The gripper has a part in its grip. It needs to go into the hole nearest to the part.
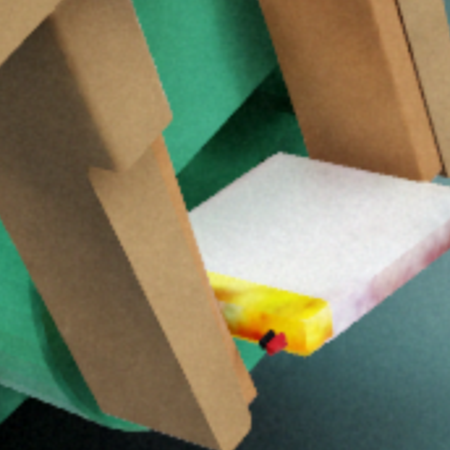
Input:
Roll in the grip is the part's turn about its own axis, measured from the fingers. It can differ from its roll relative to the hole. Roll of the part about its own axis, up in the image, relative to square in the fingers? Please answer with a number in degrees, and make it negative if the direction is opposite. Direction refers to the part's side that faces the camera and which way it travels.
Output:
17

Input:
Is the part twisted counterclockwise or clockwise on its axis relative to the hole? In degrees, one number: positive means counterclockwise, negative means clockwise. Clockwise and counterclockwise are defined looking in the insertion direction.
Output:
-17

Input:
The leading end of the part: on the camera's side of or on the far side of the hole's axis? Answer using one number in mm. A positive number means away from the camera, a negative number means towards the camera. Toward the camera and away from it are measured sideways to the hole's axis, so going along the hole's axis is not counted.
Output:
-1.3

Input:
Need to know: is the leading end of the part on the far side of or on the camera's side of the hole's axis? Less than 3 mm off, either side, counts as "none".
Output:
none

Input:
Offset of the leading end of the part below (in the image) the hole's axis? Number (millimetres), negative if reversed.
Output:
4.1

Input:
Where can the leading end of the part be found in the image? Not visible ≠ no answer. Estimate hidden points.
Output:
(189, 223)

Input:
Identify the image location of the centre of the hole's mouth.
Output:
(206, 182)

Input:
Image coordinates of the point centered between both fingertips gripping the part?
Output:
(290, 276)

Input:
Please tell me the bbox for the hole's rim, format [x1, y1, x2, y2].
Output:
[103, 57, 303, 310]

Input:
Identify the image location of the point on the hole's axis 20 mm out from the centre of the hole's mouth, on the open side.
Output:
(393, 239)

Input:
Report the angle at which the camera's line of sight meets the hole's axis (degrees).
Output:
57

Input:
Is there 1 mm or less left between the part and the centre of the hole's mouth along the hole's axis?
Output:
Yes

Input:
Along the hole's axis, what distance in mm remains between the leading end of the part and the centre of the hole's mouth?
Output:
0.5 mm

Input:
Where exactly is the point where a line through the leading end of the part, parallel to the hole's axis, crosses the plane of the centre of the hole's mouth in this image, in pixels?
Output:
(185, 221)

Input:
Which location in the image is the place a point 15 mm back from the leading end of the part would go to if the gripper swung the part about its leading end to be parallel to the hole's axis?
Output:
(327, 267)
